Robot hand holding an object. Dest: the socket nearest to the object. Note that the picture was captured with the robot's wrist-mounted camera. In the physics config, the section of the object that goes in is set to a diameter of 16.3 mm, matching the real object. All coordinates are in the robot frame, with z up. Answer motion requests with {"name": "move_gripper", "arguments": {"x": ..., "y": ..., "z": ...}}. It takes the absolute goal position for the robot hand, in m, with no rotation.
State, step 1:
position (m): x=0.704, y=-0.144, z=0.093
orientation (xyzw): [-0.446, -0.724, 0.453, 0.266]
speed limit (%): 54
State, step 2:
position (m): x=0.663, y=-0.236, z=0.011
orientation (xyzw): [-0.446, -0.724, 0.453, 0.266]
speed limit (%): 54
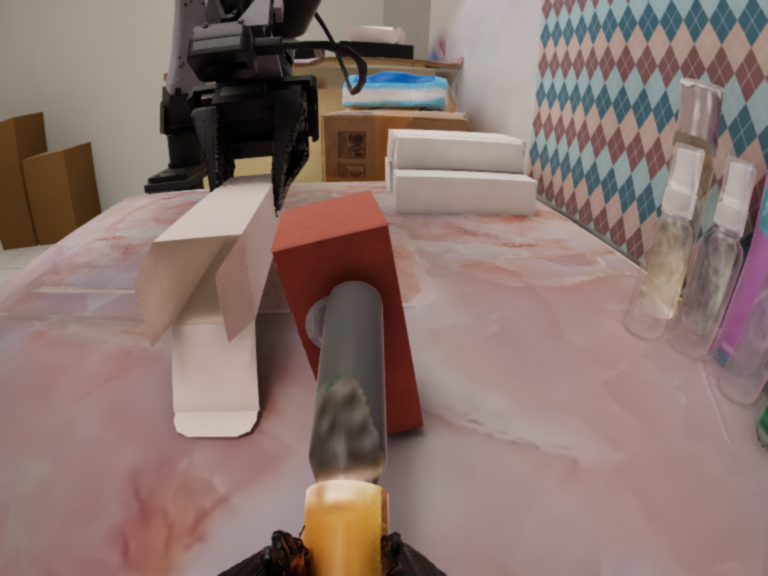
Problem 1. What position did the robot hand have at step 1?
x=0.704, y=-0.144, z=0.093
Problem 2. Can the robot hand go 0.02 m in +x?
{"name": "move_gripper", "arguments": {"x": 0.683, "y": -0.236, "z": 0.011}}
